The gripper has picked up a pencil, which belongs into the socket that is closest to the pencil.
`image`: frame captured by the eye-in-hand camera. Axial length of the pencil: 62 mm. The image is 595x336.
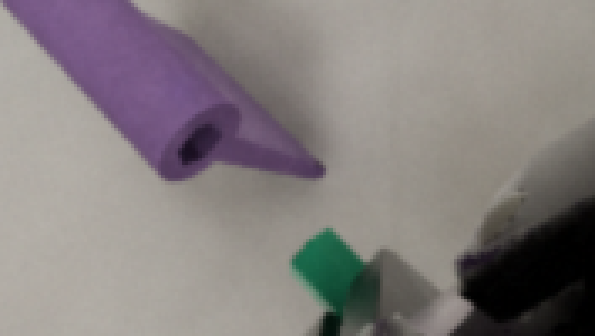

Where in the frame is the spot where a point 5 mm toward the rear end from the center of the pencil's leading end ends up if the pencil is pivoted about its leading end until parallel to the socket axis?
[333, 274]
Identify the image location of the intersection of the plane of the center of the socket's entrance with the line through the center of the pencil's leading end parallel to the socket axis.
[185, 122]
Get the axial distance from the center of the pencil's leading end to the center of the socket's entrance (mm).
27.2 mm
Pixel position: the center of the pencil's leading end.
[308, 248]
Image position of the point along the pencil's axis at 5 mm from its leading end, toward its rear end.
[333, 275]
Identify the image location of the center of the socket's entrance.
[201, 143]
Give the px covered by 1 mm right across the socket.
6.5
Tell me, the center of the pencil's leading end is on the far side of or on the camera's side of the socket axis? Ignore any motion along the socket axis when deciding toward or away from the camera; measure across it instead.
Camera's side
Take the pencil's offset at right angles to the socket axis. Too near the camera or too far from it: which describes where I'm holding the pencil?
Too near the camera.
